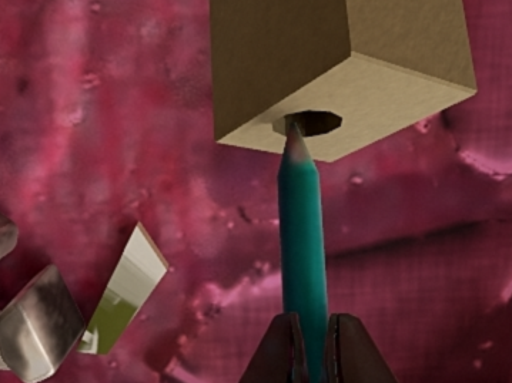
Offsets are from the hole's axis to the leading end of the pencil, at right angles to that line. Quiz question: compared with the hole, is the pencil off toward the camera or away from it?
Toward it

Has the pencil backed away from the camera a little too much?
No

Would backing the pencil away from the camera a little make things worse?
No

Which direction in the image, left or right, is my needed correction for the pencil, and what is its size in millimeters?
Right, 2.3 mm

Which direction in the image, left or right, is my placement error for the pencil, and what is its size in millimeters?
Left, 2.3 mm
